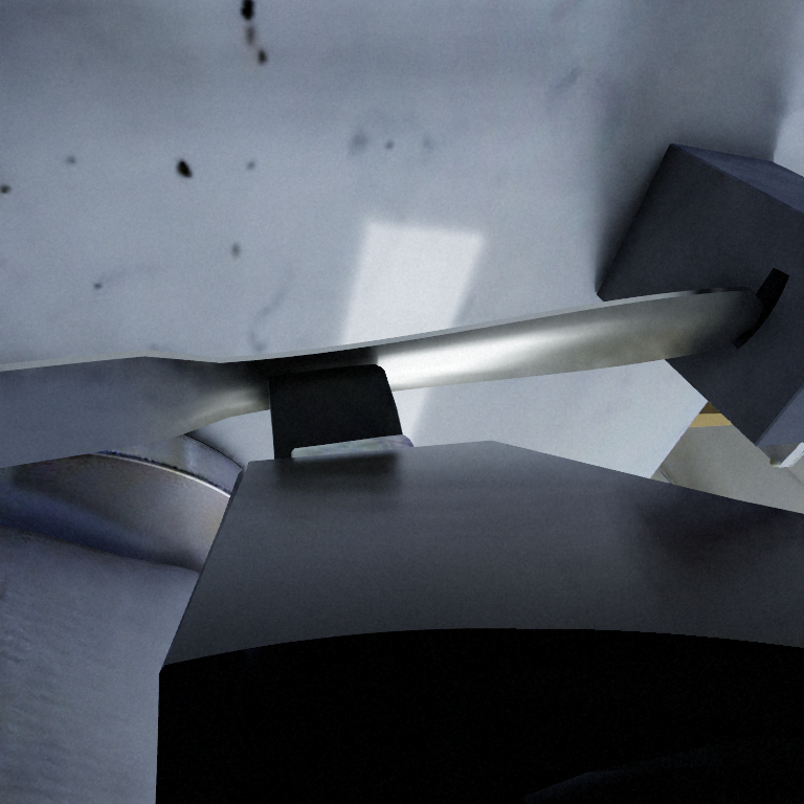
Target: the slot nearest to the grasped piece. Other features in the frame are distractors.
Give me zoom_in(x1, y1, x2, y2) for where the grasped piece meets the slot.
zoom_in(434, 120, 804, 490)
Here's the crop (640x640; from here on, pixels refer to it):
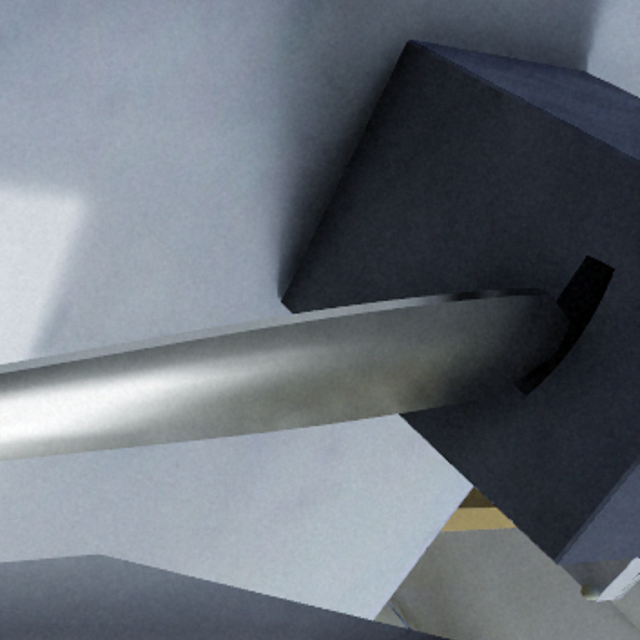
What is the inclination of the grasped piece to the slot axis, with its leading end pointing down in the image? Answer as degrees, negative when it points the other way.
-8
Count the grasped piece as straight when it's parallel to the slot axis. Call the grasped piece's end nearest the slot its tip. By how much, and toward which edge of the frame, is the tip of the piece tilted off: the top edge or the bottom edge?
8° toward the top edge
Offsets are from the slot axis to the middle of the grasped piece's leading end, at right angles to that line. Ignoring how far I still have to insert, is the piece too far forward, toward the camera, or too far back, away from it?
It's too far forward.
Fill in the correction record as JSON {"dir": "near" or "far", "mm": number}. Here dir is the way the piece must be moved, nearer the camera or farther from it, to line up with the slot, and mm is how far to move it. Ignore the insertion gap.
{"dir": "far", "mm": 2.0}
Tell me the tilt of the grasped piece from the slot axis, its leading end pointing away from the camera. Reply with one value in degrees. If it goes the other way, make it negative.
-5
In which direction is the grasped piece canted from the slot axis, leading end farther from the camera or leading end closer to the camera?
Closer
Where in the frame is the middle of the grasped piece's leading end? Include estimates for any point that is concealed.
(554, 339)
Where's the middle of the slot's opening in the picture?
(560, 329)
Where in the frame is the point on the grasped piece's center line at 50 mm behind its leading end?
(230, 384)
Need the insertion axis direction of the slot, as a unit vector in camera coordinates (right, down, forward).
[0.92, -0.03, 0.38]
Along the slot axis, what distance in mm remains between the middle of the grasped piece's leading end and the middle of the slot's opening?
3.6 mm
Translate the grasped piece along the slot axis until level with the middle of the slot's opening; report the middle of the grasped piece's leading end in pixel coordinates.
(572, 340)
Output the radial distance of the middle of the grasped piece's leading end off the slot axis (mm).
2.4 mm
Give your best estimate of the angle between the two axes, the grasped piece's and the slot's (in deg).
9 deg
